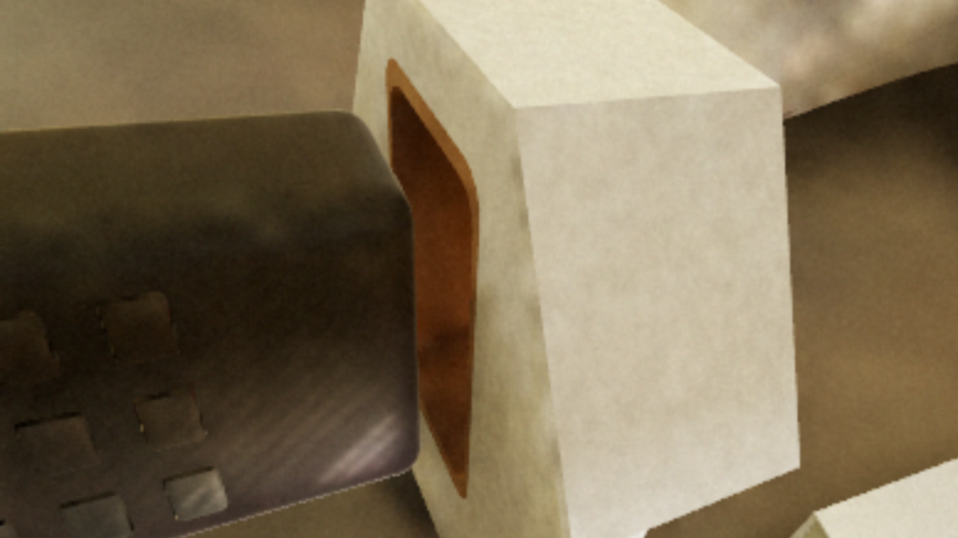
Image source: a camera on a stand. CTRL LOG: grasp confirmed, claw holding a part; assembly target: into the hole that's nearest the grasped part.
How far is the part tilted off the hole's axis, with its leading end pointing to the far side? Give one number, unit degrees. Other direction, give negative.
-1
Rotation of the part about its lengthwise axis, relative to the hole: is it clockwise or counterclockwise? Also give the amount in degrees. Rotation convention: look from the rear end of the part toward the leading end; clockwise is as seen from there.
1 degree counterclockwise
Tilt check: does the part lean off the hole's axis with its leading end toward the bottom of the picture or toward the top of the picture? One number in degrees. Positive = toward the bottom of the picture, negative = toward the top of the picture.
1
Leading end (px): (398, 298)
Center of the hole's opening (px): (428, 295)
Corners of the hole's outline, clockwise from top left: (389, 72), (474, 196), (462, 491), (400, 353)
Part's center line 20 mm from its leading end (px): (233, 328)
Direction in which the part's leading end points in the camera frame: [0.87, -0.19, 0.46]
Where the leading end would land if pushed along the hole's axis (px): (427, 292)
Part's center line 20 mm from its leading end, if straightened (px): (234, 330)
